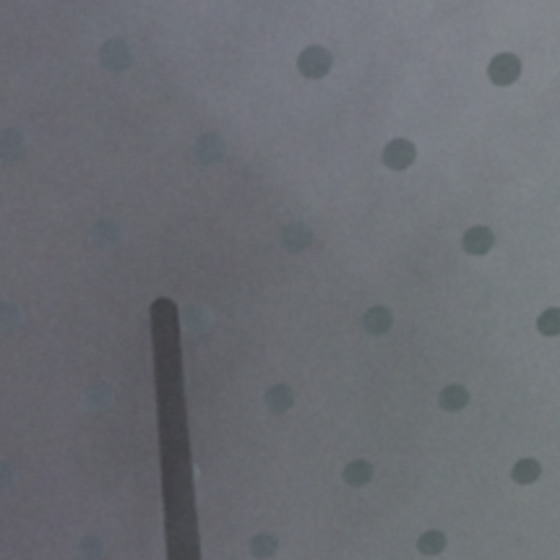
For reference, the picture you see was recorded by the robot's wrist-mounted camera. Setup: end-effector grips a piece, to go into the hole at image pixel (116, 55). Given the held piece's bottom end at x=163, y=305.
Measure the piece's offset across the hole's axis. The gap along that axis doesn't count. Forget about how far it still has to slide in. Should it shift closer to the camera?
Yes

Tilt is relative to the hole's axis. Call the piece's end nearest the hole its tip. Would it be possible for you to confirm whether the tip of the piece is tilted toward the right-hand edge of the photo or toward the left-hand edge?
It is tilted toward the right-hand edge.

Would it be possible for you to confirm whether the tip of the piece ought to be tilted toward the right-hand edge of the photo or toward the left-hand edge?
It ought to be tilted toward the left-hand edge.

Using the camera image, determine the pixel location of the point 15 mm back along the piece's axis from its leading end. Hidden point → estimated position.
x=174, y=439

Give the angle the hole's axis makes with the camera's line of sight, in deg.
21

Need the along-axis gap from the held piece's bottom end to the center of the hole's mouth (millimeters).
20.6

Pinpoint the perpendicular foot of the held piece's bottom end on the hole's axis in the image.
x=149, y=176

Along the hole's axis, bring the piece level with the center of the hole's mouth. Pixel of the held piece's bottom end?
x=128, y=169
